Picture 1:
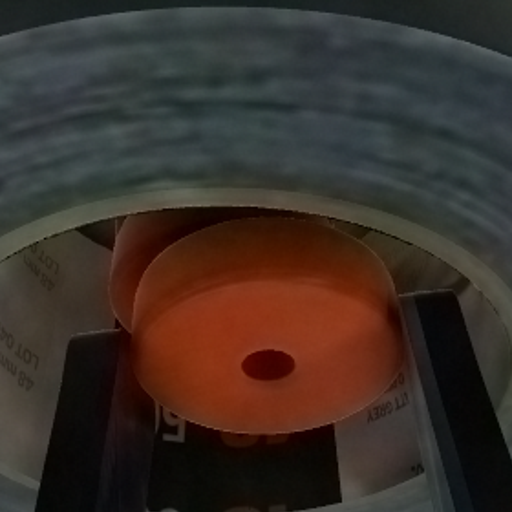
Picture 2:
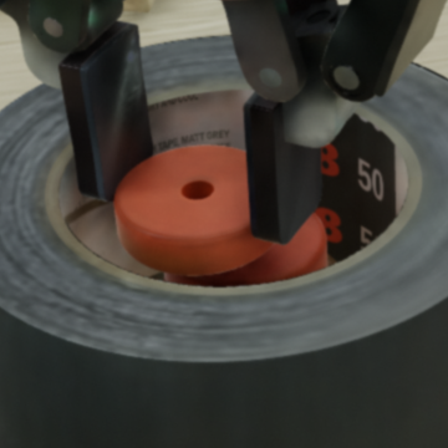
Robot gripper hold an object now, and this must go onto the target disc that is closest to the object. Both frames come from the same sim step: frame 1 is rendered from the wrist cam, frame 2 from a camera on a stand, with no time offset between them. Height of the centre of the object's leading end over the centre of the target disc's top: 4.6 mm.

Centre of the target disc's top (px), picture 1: (227, 304)
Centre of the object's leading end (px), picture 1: (264, 299)
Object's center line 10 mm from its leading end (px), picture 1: (268, 363)
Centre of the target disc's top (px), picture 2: (243, 235)
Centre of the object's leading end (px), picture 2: (201, 228)
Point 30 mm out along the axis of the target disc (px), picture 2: (237, 122)
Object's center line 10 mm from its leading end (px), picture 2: (197, 191)
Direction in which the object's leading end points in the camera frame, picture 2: [0.06, 0.79, 0.61]
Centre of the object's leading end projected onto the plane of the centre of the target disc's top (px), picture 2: (202, 245)
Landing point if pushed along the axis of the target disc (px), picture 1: (262, 272)

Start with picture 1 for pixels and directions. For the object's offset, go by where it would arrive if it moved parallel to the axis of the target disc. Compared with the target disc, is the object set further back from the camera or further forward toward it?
Further forward

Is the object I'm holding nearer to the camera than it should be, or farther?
It's nearer than it should be.

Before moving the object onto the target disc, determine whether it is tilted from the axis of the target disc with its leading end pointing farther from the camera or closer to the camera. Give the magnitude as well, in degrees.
Farther, 2°

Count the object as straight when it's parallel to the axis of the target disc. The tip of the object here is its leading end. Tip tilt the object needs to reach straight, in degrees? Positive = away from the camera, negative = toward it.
-2°

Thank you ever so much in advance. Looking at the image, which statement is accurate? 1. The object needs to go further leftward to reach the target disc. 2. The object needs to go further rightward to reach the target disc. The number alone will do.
1

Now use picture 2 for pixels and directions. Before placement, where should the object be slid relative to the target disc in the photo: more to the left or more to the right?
It should be slid more to the right.

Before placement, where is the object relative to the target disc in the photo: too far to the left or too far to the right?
It's too far to the left.
